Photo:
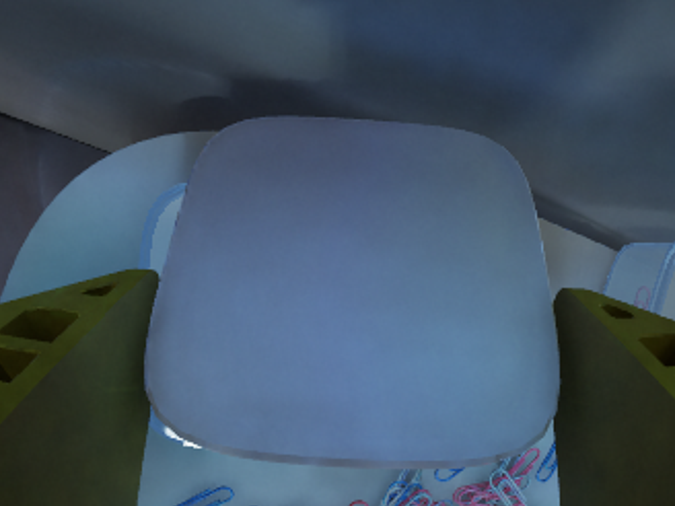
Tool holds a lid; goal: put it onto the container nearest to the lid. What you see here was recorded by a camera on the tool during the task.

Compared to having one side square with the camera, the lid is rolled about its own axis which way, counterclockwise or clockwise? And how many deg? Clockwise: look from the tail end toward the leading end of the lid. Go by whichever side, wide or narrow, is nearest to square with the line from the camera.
Counterclockwise, 4 degrees

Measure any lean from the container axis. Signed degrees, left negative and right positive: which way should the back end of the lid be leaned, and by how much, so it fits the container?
+5°

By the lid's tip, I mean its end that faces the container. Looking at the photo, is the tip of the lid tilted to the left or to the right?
To the right.

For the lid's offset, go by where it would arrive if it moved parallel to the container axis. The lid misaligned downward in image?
No

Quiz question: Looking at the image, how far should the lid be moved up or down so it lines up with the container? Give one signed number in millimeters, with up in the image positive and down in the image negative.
-18 mm

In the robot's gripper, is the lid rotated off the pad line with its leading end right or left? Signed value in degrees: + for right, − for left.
0

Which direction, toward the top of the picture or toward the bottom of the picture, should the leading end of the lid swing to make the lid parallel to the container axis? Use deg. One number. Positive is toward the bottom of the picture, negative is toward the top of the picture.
-34

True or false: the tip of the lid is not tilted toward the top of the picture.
True
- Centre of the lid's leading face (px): (358, 271)
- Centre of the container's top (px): (272, 330)
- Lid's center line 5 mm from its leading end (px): (360, 259)
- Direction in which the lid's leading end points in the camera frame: [-0.05, 0.52, 0.85]
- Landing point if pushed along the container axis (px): (341, 261)
